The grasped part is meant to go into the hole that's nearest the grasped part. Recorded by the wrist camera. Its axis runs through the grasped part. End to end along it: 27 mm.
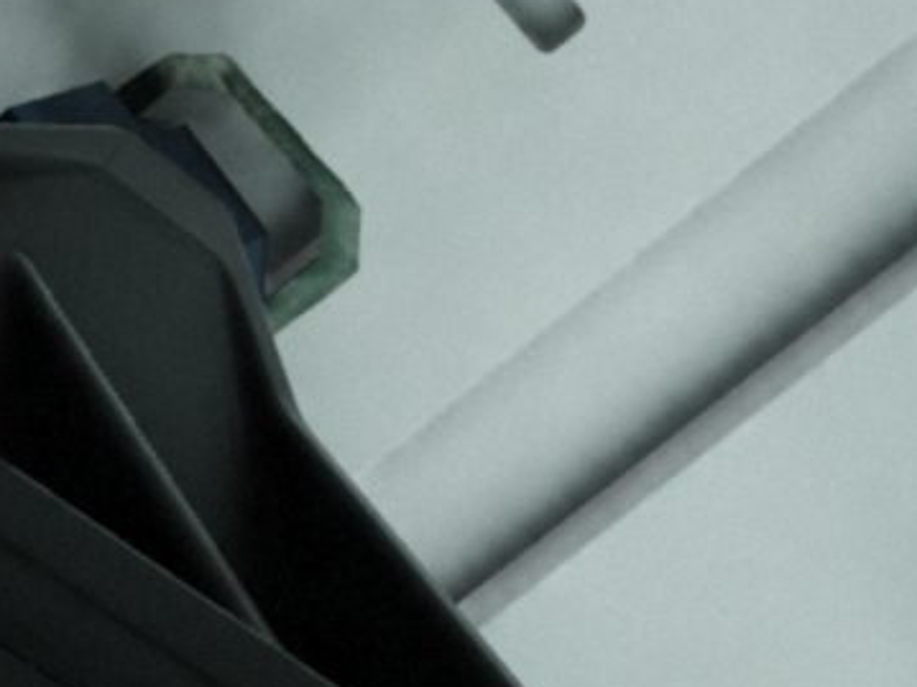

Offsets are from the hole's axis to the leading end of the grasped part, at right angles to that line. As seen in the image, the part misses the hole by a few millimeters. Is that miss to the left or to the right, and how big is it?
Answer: To the left, 2.9 mm
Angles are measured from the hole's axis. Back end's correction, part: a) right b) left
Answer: a
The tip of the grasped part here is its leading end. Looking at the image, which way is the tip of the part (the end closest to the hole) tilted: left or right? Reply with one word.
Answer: right
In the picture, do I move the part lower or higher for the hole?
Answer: Move it higher in the picture.
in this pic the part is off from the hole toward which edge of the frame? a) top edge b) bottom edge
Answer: b
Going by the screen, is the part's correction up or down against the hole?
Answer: The correction is up on the screen.
